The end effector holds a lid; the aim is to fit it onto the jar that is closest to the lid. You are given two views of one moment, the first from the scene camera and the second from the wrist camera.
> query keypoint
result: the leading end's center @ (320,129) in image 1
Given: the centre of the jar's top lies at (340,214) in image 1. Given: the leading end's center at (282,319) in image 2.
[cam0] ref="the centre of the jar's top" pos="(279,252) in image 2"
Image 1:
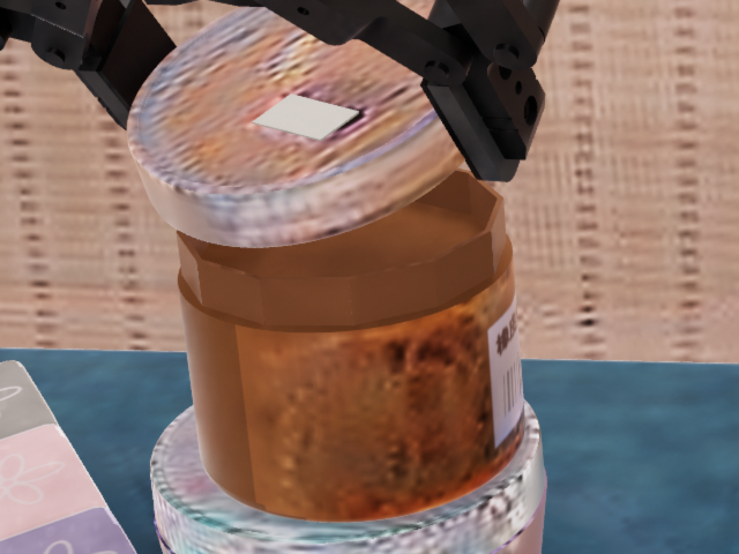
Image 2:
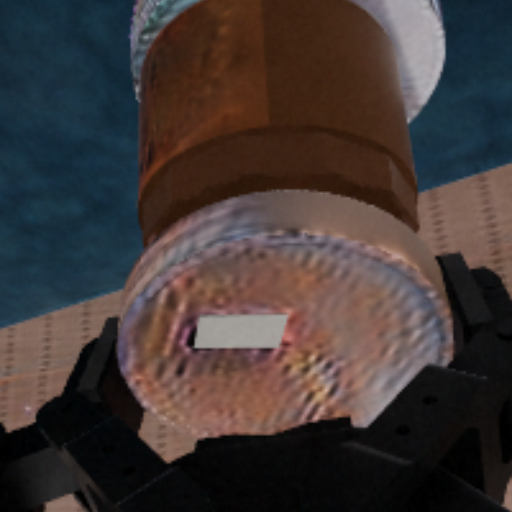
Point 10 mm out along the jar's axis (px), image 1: (336,174)
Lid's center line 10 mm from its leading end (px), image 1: (307,94)
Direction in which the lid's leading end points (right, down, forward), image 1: [0.27, 0.75, 0.60]
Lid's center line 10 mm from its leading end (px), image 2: (284,348)
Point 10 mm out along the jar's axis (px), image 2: (282,284)
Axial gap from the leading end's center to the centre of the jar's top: 22.6 mm
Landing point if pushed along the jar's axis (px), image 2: (277,245)
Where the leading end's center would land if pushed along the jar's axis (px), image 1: (330,221)
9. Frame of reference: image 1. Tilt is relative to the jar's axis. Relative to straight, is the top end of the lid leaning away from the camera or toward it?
It leans 14 degrees toward the camera.
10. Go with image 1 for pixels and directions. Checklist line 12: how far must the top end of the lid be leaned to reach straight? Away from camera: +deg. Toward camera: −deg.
14°
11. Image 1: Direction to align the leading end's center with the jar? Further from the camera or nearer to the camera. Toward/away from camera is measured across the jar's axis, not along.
Further
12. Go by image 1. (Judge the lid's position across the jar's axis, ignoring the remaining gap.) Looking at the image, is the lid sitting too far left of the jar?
Yes
